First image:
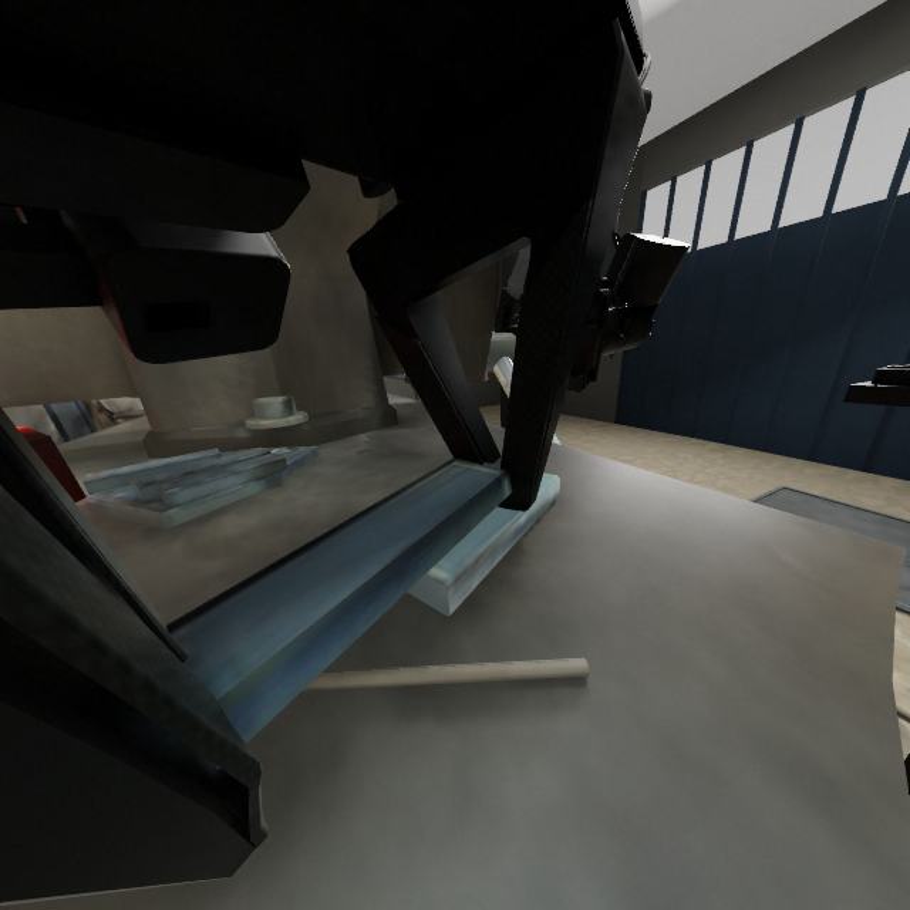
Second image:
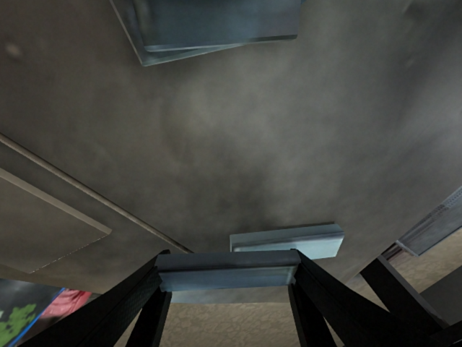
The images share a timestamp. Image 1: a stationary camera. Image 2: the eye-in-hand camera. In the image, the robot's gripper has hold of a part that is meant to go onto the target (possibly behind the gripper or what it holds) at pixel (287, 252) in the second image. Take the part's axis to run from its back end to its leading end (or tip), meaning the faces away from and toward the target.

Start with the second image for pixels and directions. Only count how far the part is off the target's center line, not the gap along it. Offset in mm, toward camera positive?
9.2 mm

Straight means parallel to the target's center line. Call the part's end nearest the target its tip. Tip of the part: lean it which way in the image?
Left

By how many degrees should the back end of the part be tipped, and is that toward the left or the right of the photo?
4°, toward the right.

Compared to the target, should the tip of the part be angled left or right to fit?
Left.

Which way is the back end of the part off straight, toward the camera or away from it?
Toward the camera, by 2°.

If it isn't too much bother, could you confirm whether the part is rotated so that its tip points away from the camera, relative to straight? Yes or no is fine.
Yes

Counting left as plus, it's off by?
30.0 mm

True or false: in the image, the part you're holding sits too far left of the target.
True
